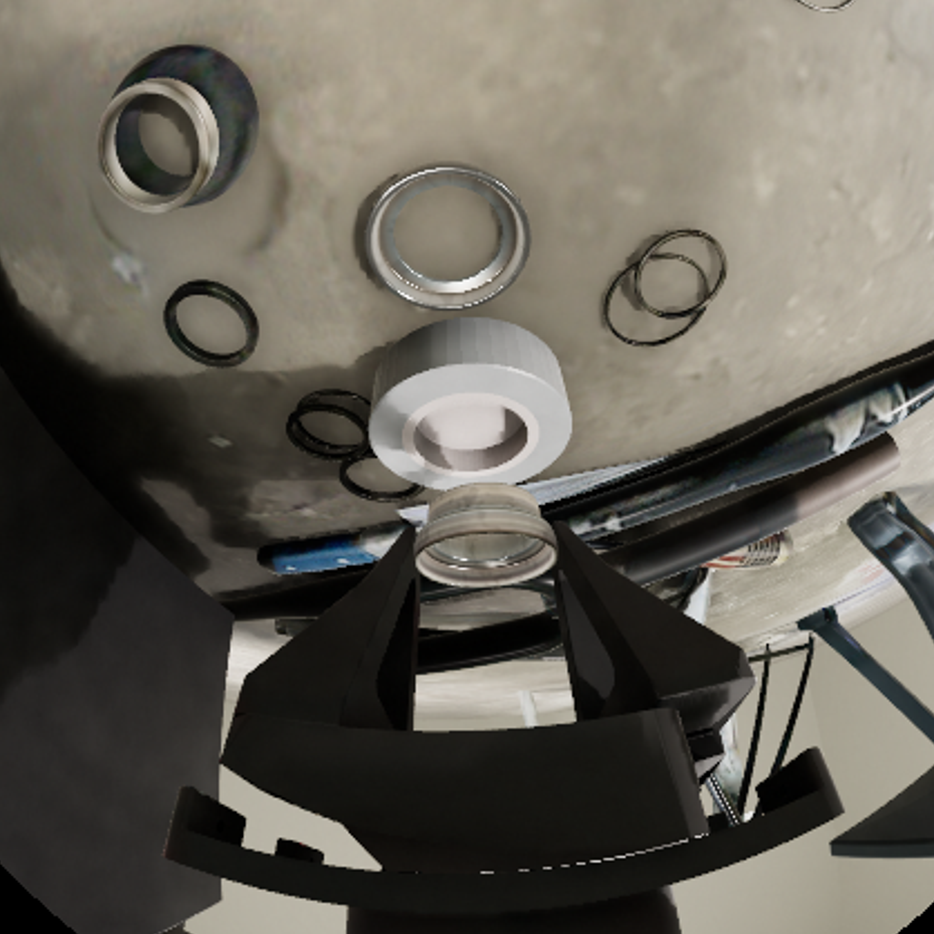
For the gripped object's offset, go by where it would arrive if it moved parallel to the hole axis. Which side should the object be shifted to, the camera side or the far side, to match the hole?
The far side, 5.0 mm.
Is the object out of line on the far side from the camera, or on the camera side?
On the camera side, 5.0 mm.
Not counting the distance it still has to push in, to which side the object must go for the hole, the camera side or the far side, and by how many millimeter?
To the far side, 5.0 mm.
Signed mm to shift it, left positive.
2.6 mm
